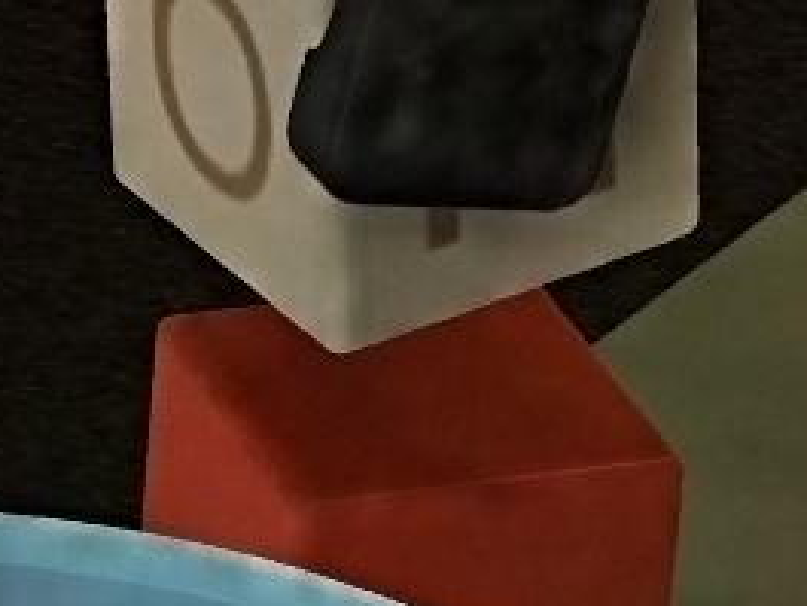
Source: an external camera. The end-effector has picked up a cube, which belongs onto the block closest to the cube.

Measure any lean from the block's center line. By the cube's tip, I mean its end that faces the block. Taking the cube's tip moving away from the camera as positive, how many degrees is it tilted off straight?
3.1°

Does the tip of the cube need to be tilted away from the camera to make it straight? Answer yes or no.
no

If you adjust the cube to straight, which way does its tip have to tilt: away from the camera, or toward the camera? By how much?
Toward the camera, 3.1 degrees

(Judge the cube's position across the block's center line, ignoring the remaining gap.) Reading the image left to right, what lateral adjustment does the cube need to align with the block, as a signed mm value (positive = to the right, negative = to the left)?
+2.2 mm

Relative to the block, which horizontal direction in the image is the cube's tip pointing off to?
Right

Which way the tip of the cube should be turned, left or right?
It should be turned to the left.

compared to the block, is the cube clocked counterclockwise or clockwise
counterclockwise

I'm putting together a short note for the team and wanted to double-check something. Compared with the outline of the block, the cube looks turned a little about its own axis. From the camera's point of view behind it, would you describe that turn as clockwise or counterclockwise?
Counterclockwise

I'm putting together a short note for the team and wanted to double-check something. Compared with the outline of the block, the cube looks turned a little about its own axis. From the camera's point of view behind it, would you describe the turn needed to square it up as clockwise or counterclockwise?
Clockwise

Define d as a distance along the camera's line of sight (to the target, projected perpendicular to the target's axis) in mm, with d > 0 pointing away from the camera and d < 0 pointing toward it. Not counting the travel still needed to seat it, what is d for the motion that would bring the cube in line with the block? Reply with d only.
1.9

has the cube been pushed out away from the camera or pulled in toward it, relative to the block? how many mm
pulled in toward the camera, 1.9 mm

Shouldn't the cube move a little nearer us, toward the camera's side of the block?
No
